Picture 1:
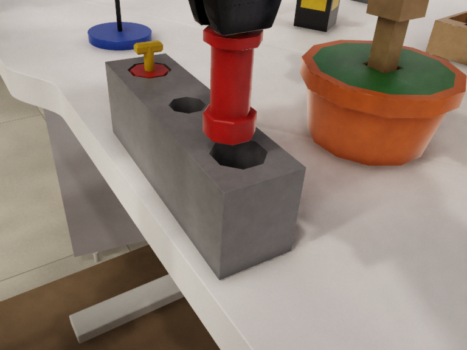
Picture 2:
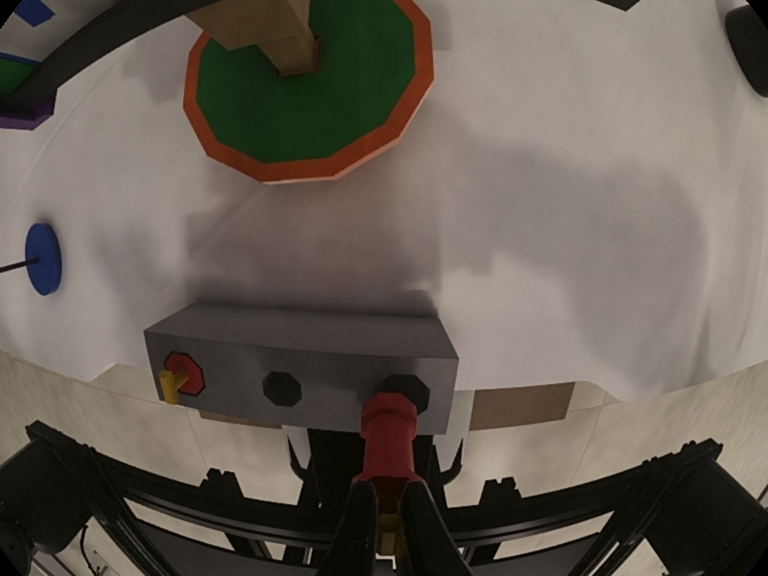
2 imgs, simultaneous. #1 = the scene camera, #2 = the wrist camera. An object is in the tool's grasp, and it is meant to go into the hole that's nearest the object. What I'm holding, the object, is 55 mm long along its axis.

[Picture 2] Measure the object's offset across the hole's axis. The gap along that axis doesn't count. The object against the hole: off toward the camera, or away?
away

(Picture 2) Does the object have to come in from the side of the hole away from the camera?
Yes

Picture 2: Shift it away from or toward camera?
Toward

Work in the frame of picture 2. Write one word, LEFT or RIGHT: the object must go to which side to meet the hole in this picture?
RIGHT

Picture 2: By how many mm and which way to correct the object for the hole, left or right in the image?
4.9 mm right

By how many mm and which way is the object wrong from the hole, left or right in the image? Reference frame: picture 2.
4.9 mm left
